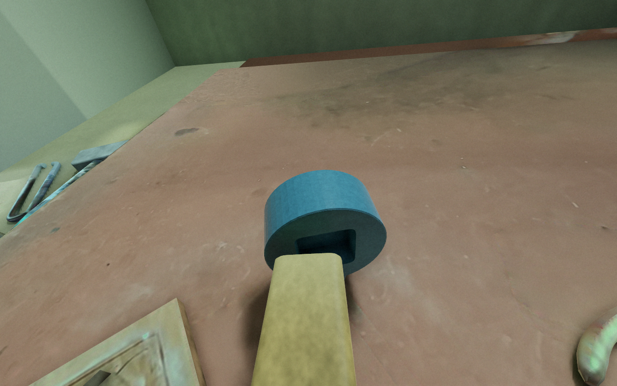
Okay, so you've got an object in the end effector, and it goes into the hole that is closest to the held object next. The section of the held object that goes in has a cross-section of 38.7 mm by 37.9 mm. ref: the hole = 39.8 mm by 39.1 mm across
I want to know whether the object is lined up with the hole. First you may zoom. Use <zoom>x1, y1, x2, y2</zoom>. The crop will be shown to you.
<zoom>170, 126, 430, 386</zoom>
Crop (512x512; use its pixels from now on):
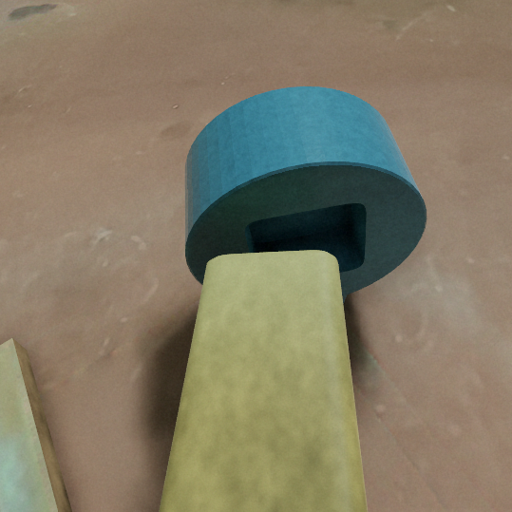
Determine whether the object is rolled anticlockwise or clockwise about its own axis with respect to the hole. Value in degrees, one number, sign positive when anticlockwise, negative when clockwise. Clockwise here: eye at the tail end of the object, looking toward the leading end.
1
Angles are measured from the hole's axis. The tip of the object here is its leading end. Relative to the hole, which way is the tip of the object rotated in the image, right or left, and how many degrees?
Right, 9 degrees
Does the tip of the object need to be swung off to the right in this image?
No.
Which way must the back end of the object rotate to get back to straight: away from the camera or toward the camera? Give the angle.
Away from the camera, 4°
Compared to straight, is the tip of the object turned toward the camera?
No
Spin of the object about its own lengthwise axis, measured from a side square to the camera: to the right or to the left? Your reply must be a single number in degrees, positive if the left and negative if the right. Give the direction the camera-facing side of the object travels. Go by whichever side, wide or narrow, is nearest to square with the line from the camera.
8
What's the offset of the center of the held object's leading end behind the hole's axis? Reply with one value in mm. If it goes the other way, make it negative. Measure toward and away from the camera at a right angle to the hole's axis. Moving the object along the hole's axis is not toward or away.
-7.7
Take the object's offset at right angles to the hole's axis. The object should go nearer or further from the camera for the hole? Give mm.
Further, 7.7 mm.
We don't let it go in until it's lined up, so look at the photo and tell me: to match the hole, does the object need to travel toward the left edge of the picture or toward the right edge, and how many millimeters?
Toward the right edge, 11.8 mm
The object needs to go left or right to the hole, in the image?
Right
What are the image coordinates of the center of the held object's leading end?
(277, 285)
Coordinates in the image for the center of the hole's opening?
(308, 247)
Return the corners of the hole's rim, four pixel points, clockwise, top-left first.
(241, 223), (366, 199), (364, 267), (259, 287)
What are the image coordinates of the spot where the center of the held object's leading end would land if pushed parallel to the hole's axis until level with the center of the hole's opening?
(270, 241)
